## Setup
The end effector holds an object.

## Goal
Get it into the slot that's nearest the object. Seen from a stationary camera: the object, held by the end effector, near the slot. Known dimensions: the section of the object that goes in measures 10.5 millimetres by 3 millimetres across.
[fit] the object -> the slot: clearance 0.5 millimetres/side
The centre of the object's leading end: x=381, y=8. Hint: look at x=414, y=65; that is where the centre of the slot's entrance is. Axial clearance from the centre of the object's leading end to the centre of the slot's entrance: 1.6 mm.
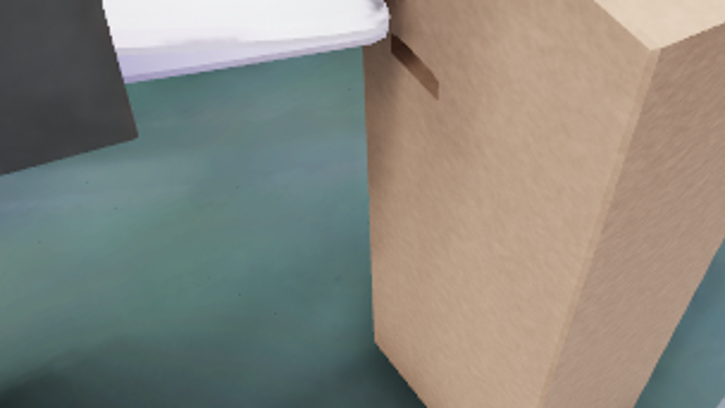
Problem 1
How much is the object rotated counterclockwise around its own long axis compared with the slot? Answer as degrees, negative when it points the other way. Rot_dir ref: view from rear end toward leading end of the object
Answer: +2
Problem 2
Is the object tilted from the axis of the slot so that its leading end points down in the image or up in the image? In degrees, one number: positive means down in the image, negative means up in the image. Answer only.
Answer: +8
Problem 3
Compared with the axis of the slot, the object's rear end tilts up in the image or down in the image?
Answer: Up
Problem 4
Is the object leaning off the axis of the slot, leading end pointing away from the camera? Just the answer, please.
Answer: Yes
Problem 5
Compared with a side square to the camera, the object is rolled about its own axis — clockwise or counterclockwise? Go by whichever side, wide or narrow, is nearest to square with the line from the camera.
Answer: Clockwise
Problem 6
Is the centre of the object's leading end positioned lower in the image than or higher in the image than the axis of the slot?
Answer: Higher
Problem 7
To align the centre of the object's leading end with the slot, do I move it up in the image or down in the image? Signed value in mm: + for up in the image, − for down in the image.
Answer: -7.9
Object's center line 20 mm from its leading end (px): x=235, y=22
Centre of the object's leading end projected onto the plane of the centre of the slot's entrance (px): x=391, y=5
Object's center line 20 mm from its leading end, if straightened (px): x=237, y=51
